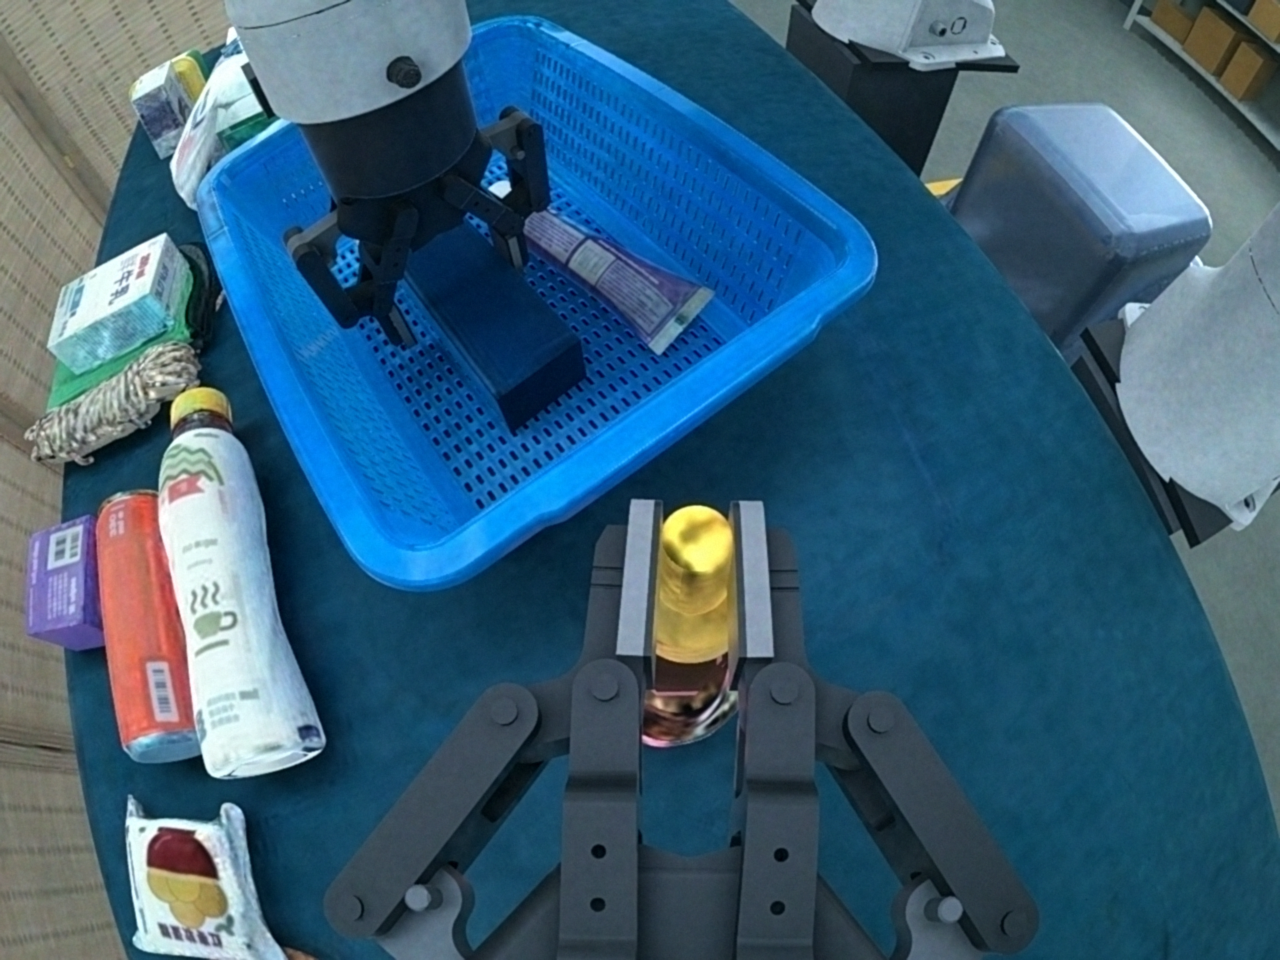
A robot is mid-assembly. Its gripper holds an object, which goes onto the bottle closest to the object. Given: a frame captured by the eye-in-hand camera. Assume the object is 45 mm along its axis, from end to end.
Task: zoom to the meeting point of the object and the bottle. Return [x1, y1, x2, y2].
[560, 490, 820, 750]
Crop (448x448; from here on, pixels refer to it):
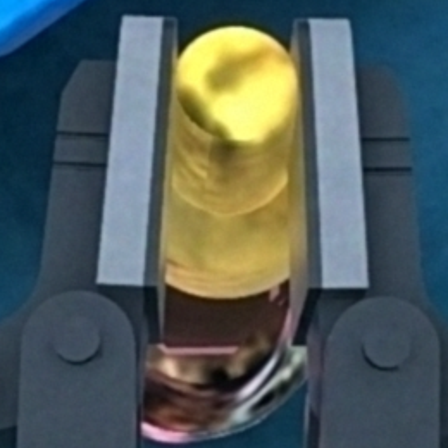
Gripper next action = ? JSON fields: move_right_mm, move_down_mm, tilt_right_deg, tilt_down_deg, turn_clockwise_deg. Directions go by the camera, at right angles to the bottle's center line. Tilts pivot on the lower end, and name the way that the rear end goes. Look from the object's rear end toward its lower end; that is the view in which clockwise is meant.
{"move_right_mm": -3.5, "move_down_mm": 10.8, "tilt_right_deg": 1, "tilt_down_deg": 5, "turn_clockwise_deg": 0}
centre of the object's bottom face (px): x=223, y=193
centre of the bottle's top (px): x=201, y=264
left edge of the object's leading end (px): x=113, y=194
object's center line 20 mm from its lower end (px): x=228, y=151
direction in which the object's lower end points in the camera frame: [0.03, 0.48, 0.88]
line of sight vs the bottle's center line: 8.9°
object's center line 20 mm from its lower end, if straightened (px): x=230, y=163
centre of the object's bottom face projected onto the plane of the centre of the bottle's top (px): x=221, y=200
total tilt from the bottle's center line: 5.3°
